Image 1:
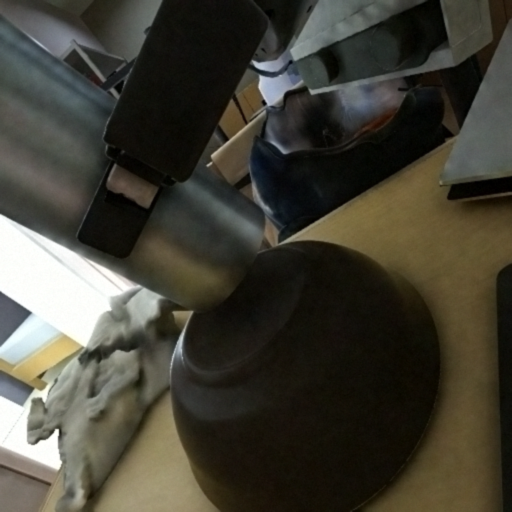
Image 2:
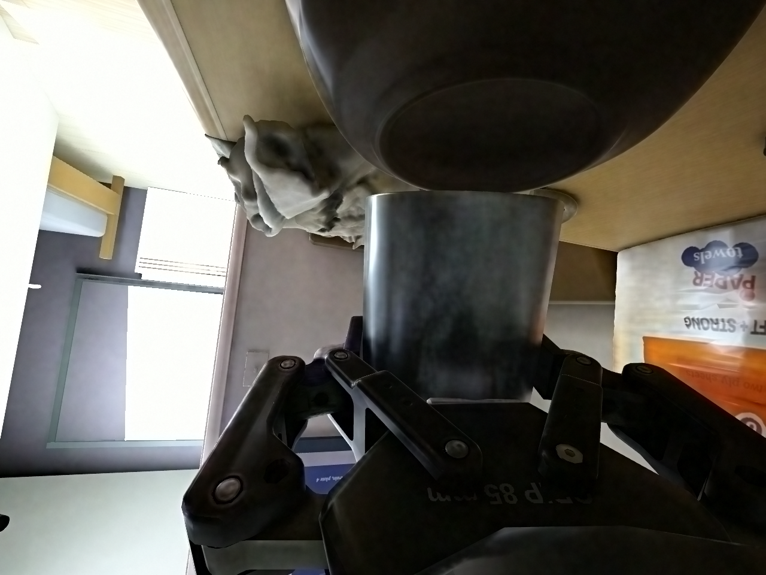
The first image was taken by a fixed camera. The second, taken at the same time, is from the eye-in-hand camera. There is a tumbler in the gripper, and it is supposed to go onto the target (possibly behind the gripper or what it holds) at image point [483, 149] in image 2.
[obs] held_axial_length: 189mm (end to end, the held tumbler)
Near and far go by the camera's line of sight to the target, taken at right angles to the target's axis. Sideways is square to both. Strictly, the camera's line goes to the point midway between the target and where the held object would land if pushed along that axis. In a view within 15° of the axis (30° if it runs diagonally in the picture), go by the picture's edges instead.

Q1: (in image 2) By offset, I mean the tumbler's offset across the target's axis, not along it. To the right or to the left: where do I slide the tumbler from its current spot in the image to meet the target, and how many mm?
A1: To the right, 9.3 mm

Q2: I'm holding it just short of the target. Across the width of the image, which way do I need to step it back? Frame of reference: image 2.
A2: To the right.

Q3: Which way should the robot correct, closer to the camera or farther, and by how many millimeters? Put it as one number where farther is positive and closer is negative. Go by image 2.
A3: +12.6 mm

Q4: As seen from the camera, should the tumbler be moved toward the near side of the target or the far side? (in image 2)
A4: far

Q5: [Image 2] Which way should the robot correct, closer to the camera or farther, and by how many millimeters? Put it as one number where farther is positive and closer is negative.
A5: +12.6 mm

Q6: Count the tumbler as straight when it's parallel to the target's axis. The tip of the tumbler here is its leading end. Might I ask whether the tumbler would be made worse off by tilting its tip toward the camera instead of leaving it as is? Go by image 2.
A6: Yes

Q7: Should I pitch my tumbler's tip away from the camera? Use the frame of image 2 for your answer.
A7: Yes.

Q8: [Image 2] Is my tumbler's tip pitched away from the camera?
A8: No.
